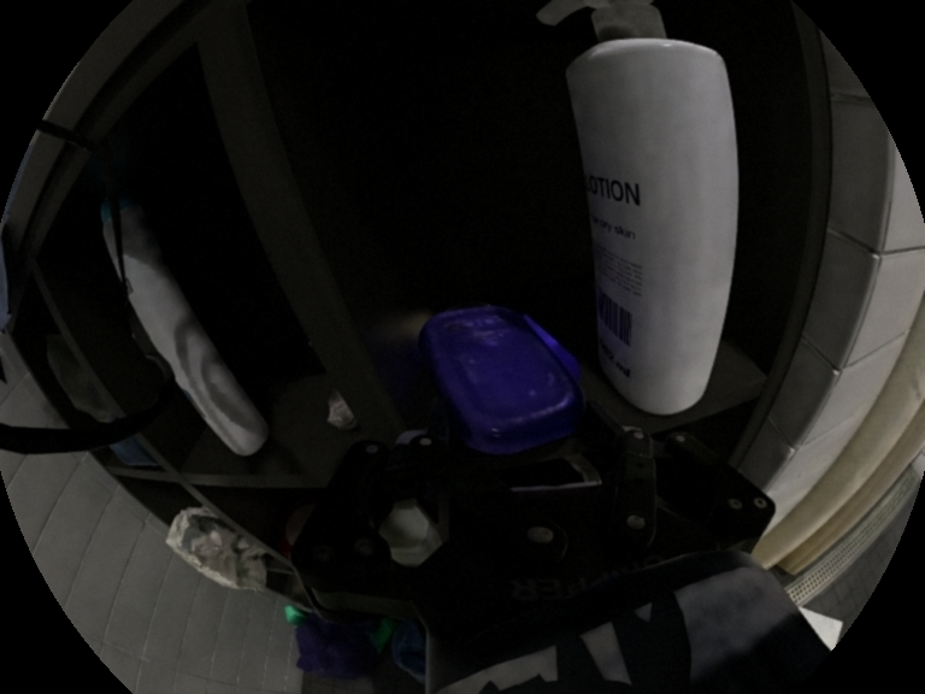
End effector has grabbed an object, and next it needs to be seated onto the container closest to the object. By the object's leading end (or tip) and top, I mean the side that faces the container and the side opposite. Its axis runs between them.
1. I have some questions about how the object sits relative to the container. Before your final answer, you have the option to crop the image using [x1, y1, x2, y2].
[360, 240, 720, 600]
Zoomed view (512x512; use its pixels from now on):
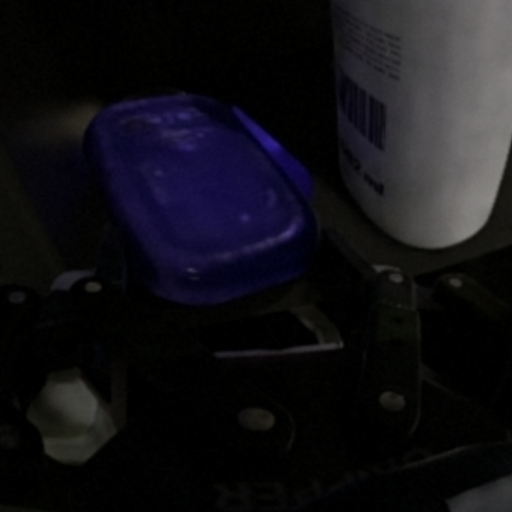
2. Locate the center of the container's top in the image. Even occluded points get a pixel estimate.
[201, 162]
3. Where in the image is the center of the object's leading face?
[191, 183]
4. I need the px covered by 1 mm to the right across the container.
2.1
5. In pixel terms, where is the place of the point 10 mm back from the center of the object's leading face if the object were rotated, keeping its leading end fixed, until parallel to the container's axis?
[186, 164]
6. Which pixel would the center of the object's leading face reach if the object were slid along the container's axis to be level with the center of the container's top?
[198, 210]
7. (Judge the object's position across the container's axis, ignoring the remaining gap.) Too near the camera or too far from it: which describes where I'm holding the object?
Too near the camera.
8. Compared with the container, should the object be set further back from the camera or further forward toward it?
Further back
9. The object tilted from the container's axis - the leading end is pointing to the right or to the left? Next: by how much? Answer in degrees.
16° left
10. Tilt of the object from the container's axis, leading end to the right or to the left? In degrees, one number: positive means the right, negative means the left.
-16
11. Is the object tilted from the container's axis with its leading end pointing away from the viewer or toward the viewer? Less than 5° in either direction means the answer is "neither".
neither
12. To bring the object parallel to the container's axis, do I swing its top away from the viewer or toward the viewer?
Away
